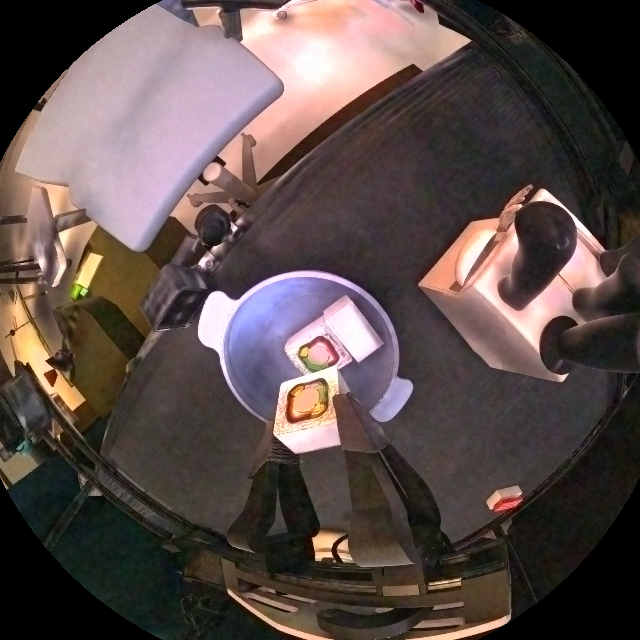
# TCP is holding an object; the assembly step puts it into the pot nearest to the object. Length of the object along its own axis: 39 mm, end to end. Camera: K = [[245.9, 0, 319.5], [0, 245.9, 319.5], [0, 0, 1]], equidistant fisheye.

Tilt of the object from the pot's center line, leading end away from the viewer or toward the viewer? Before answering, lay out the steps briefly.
If it were straight, the object would be seen about 32° from end-on
It's seen about 47° from end-on
Its tail end leans 47 - 32 = 15° away from the viewer, so its leading end points toward the viewer
So: toward
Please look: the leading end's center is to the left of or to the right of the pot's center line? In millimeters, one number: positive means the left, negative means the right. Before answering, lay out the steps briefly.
Leading end at x=315, y=385, pot at x=307, y=366
Gap along the axis ≈ 10.4 mm
Pushed straight in, it lands at x=316, y=377
Its miss has a component of 9.2 px to the right
Scale that way ≈ 1.54 px/mm
Offset = 9.2 / 1.54 = 6.0 mm
So: -6.0
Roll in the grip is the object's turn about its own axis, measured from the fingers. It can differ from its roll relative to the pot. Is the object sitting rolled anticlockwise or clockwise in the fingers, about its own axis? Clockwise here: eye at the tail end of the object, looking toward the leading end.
clockwise
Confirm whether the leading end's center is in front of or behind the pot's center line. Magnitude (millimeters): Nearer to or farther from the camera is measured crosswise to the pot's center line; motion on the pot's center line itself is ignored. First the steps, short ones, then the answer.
Leading end at x=315, y=385, pot at x=307, y=366
Gap along the axis ≈ 10.4 mm
Pushed straight in, it lands at x=316, y=377
Its miss has a component of 10.4 px away from the viewer
Scale that way ≈ 1.34 px/mm
Offset = 10.4 / 1.34 = 7.8 mm
So: behind, 7.8 mm
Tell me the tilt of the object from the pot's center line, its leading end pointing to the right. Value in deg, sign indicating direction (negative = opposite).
-2
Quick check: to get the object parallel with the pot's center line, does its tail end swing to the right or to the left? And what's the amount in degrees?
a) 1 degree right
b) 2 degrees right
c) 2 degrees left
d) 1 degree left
c
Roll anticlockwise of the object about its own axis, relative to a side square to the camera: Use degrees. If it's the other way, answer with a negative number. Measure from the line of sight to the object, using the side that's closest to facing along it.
26
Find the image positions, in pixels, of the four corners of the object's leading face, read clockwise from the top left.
x=281, y=382, x=336, y=365, x=349, y=388, x=297, y=403
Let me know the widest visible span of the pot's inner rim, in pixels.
170 px
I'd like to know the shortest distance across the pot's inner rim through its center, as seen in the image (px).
153 px
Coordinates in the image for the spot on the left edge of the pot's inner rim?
x=223, y=357
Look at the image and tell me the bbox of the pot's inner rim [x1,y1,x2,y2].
[224, 276, 393, 431]
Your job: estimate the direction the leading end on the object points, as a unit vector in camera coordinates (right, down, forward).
[0.00, -0.52, 0.85]
